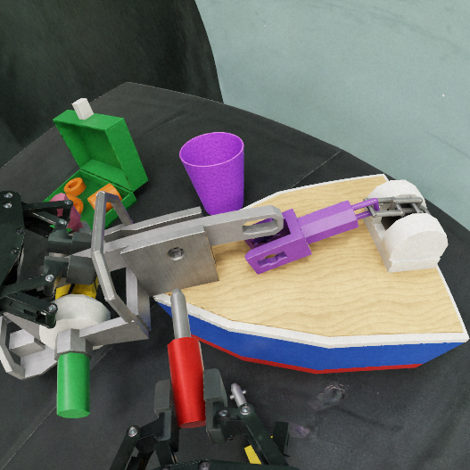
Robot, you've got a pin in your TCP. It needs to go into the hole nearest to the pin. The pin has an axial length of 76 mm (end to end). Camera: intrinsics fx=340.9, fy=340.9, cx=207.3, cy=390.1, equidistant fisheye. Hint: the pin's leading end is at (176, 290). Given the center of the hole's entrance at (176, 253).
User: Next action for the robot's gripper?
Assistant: Shift the pin 0.2 cm right and 0.2 cm toward the camera. Then slide it straight in.
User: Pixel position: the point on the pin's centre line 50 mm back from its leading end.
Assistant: (187, 373)
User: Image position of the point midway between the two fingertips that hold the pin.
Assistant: (191, 388)
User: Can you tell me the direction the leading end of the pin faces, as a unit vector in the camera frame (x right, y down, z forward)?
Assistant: [-0.14, -0.95, 0.27]
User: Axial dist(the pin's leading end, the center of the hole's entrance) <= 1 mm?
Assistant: No
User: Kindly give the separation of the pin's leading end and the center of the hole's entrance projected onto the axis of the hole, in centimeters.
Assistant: 2.5 cm
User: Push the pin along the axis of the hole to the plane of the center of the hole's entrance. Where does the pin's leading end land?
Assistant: (173, 256)
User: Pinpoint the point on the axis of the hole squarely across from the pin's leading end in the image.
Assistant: (179, 287)
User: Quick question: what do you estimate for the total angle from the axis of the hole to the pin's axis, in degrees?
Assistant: 2°
